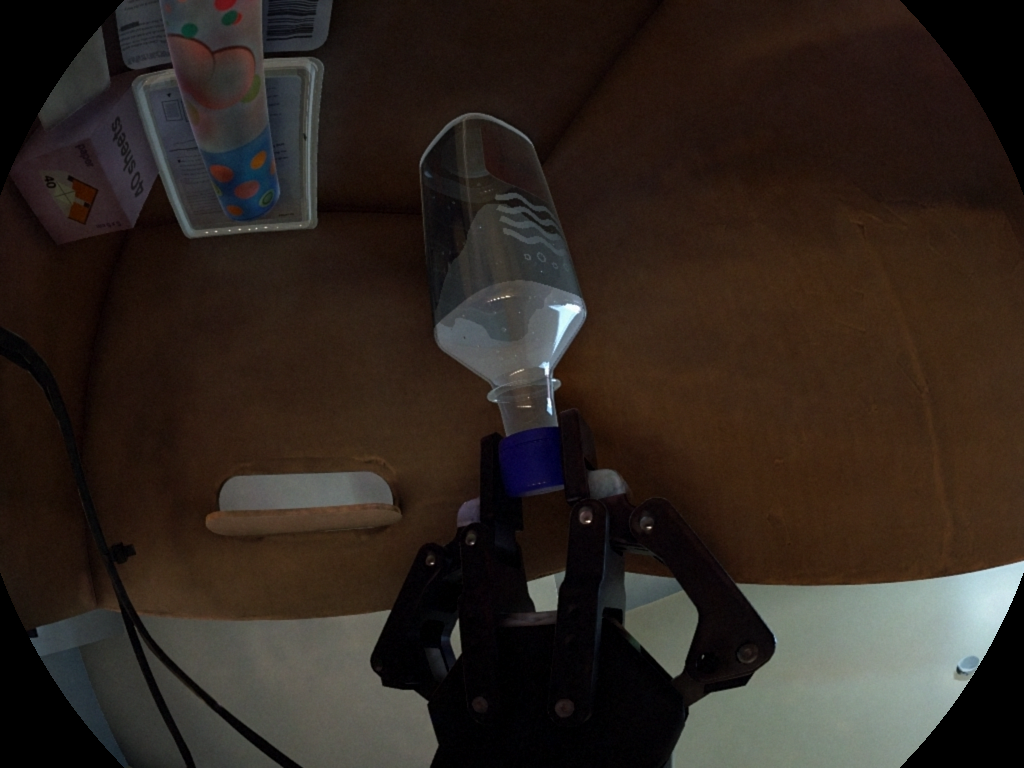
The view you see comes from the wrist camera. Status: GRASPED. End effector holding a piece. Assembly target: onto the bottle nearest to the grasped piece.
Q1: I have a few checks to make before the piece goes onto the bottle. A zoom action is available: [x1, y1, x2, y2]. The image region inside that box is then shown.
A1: [480, 390, 590, 500]
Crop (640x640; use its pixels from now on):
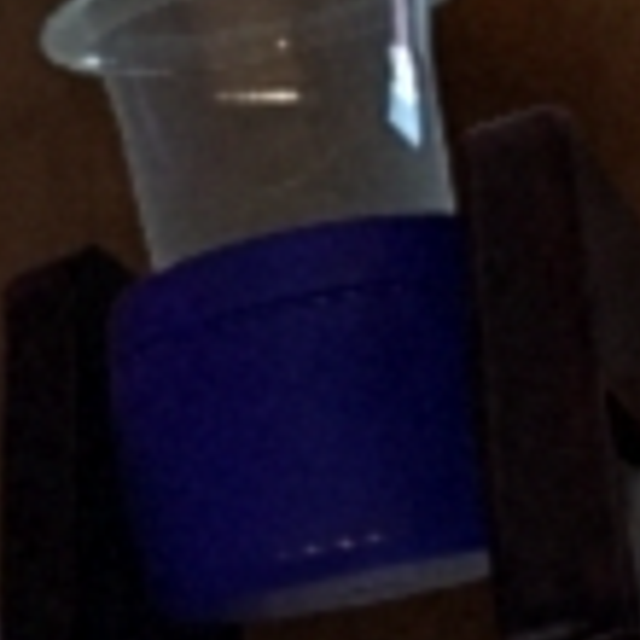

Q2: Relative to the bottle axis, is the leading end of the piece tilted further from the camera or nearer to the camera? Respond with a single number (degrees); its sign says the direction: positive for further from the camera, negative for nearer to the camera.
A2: 7
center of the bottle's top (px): [304, 243]
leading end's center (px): [312, 274]
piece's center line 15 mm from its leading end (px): [353, 488]
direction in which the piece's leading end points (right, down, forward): [-0.17, -0.91, 0.37]
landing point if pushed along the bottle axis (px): [301, 218]
